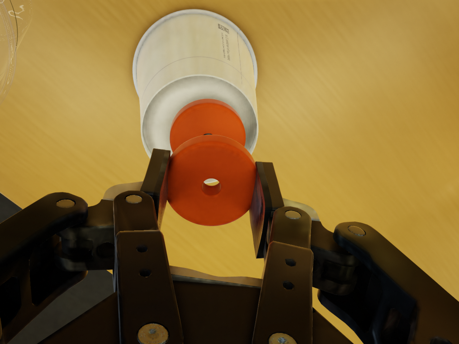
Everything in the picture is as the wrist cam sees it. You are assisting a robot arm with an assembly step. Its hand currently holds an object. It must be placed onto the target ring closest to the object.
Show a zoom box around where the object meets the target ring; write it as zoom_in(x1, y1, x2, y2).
zoom_in(100, 60, 290, 250)
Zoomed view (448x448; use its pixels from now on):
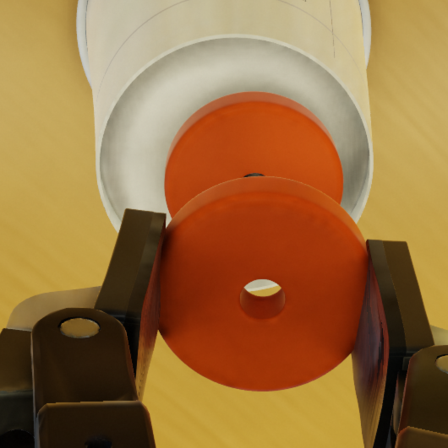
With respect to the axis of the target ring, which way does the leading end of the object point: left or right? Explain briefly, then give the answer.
Leading end at [262, 273]
10 mm back along its center line: [262, 300]
If it were straight, that would be at [266, 301]
The difference has a component of 3.5 px left
At about 6.06 px/mm, that's 3.5 / 6.06 = 0.6 mm
Its rear end leans asin(0.6 / 10) = 3° that way, so its leading end points right
Final answer: Right
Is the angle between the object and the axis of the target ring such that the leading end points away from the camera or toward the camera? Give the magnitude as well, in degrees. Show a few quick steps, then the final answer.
If it were straight, the object would be seen about 28° from end-on
It's seen about 27° from end-on
Its rear end leans 28 - 27 = 1° toward the camera, so its leading end points away from the camera
Final answer: Away, 1 degree
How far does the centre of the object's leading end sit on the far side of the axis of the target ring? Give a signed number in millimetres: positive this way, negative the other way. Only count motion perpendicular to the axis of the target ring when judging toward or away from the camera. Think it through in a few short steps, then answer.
Leading end at [262, 273], target ring at [254, 190]
Gap along the axis ≈ 40.7 mm
Pushed straight on, it lands at [252, 182]
Its miss has a component of 8.7 px toward the camera
Scale that way ≈ 4.44 px/mm
Offset = 8.7 / 4.44 = 2.0 mm
Final answer: -2.0
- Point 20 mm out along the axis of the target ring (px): [259, 232]
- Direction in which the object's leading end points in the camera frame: [-0.03, -0.45, 0.89]
